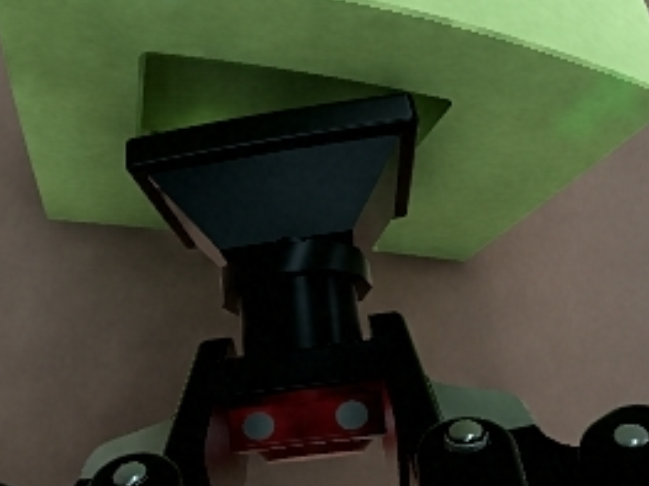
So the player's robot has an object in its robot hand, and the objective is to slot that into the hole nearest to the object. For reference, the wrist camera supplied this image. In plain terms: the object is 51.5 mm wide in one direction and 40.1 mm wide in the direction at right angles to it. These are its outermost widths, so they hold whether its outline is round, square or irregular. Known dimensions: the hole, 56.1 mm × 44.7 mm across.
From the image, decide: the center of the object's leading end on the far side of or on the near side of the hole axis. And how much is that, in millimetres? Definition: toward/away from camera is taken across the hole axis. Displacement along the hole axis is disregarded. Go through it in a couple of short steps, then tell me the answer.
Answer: Leading end at (280, 164), hole at (277, 140)
Gap along the axis ≈ 4.1 mm
Pushed straight in, it lands at (280, 147)
Its miss has a component of 7.6 px to the far side
Scale that way ≈ 2.61 px/mm
Offset = 7.6 / 2.61 = 2.9 mm
Answer: far side, 2.9 mm
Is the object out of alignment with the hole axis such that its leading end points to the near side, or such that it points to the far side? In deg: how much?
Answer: 0 degrees
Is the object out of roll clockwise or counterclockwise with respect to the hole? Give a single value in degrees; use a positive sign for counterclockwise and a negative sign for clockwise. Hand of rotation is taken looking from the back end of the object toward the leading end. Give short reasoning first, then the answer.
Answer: Across its leading end, its midline runs from (157, 186) to (407, 146)
Matched to the hole, that would run from (151, 163) to (397, 169)
So it's rolled about 21° counterclockwise
Answer: 21
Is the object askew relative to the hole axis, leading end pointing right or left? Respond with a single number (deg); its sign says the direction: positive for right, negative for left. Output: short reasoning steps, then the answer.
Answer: Leading end at (280, 164)
50 mm back along its center line: (310, 416)
If it were straight, that would be at (276, 418)
The difference has a component of 33.9 px right
At about 5.74 px/mm, that's 33.9 / 5.74 = 5.9 mm
Its back end leans asin(5.9 / 50) = 7° that way, so its leading end points left
Answer: -7
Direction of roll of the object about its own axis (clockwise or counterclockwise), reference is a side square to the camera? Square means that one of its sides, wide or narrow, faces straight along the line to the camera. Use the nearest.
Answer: counterclockwise
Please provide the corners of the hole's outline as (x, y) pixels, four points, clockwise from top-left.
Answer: (139, 51), (455, 101), (369, 204), (134, 177)
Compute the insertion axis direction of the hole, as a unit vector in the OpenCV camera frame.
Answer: [0.02, -0.95, 0.31]
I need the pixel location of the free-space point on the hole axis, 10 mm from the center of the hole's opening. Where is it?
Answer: (276, 183)
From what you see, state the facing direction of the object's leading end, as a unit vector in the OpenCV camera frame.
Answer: [-0.10, -0.94, 0.32]
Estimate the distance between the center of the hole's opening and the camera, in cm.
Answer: 12.2 cm
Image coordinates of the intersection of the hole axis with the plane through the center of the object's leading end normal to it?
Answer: (277, 157)
